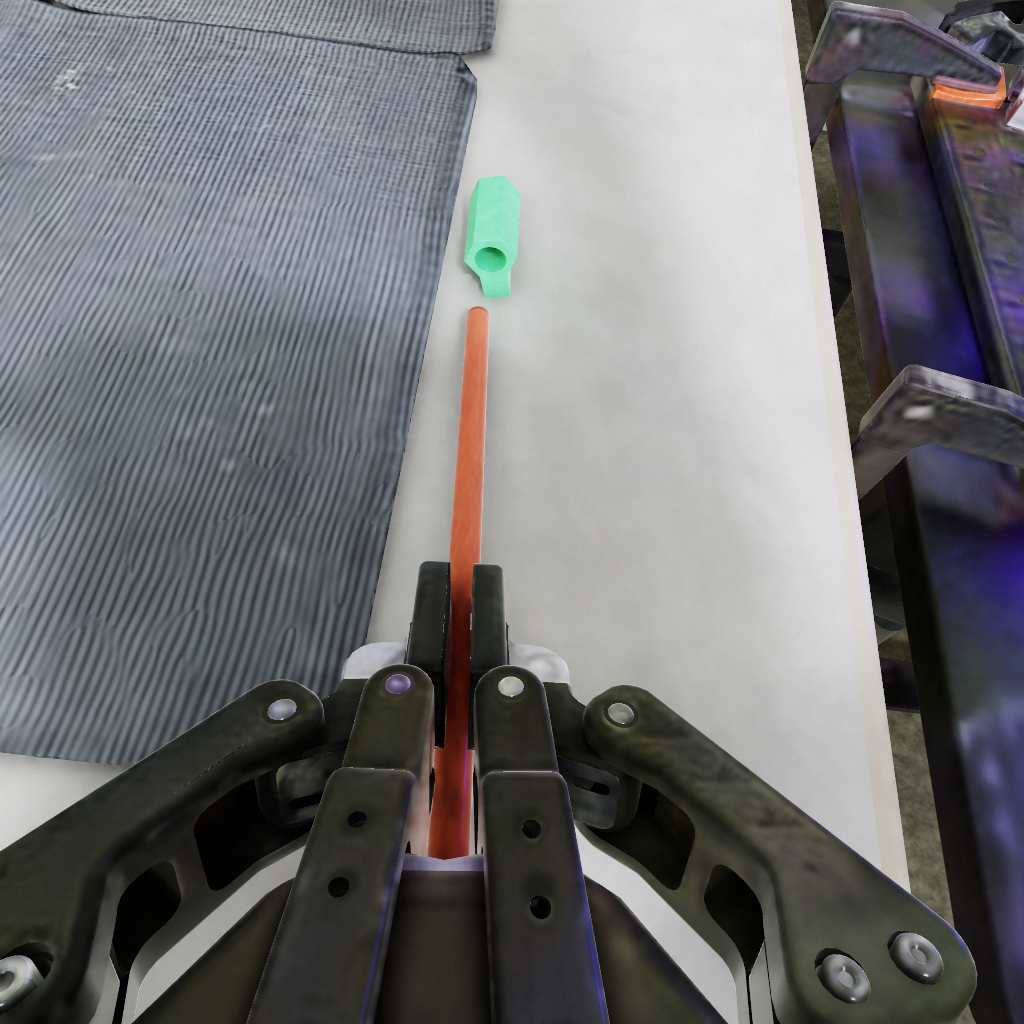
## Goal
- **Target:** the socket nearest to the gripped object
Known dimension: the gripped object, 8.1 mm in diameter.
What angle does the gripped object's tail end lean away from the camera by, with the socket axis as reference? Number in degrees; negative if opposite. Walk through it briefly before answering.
If it were straight, the gripped object would be seen about 47° from end-on
It's seen about 33° from end-on
Its tail end leans 47 - 33 = 14° toward the camera, so its leading end points away from the camera
=> -14

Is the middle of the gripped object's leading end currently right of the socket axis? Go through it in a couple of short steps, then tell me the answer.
Leading end at (478, 315), socket at (490, 259)
Gap along the axis ≈ 22.4 mm
Pushed straight in, it lands at (482, 270)
Its miss has a component of 7.5 px left
Scale that way ≈ 2.69 px/mm
Offset = 7.5 / 2.69 = 2.8 mm
=> No

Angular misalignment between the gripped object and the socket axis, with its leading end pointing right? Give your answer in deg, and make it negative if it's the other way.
-1

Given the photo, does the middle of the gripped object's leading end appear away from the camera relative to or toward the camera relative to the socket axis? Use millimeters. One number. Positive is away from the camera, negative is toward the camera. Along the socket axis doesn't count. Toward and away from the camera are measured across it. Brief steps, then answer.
Leading end at (478, 315), socket at (490, 259)
Gap along the axis ≈ 22.4 mm
Pushed straight in, it lands at (482, 270)
Its miss has a component of 11.4 px away from the camera
Scale that way ≈ 2.08 px/mm
Offset = 11.4 / 2.08 = 5.5 mm
=> +5.5

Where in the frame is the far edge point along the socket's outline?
(489, 272)

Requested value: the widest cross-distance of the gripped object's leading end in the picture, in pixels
23

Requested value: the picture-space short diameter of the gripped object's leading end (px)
19

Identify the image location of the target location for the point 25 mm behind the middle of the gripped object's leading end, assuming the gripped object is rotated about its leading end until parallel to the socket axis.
(473, 370)
